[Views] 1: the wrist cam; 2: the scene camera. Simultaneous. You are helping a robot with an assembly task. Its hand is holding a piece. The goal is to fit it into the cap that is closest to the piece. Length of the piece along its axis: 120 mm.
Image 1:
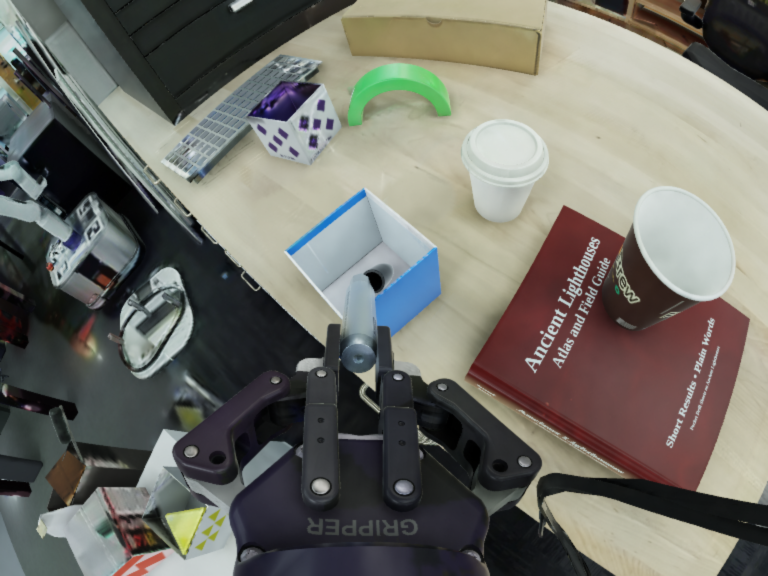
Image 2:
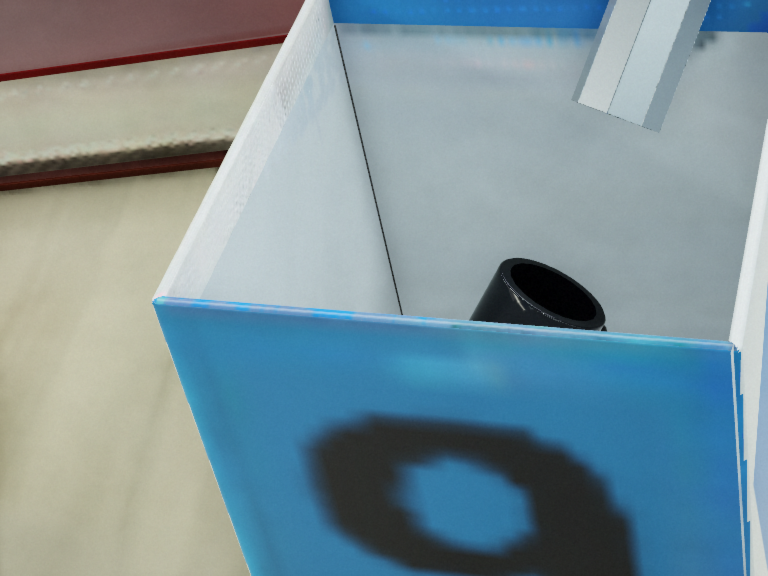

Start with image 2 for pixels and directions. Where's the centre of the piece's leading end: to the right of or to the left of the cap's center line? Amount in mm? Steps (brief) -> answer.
Leading end at (614, 116), cap at (553, 291)
Gap along the axis ≈ 36.0 mm
Pushed straight in, it lands at (519, 283)
Its miss has a component of 33.7 px left
Scale that way ≈ 5.48 px/mm
Offset = 33.7 / 5.48 = 6.1 mm
So: 6.1 mm left
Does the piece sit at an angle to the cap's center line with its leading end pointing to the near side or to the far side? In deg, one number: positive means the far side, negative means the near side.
-17
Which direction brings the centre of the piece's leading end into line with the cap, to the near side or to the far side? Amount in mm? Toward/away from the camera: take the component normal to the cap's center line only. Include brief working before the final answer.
Image 2: leading end at (614, 116), cap at (553, 291)
Image 1: leading end at (360, 283), cap at (372, 281)
Let g be the gap along the axis, d the offset away from image 2's camera, and s the offset to the right in image 2
s ≈ -6.1 mm
In image 2 it looks 31.6 mm out along the axis: 0.93 g + 0.38 d = 31.6
In image 1 it looks -5.1 mm across the axis (down is positive): 0.99 d + 0.11 s = -5.1
Solving: g = 35.8 mm, d = -4.5 mm
So: 4.5 mm to the far side
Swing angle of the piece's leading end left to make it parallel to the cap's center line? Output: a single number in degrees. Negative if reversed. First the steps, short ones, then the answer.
Leading end at (614, 116)
10 mm back along its center line: (635, 61)
If it were straight, that would be at (643, 67)
The difference has a component of 9.1 px left
At about 5.85 px/mm, that's 9.1 / 5.85 = 1.6 mm
Its rear end leans asin(1.6 / 10) = 9° that way, so its leading end points right
So: 9
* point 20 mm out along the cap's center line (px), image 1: (365, 287)
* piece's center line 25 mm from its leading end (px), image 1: (359, 294)
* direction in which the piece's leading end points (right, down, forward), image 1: [-0.05, -0.34, 0.94]
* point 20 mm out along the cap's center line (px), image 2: (605, 202)
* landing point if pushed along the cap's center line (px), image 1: (373, 273)
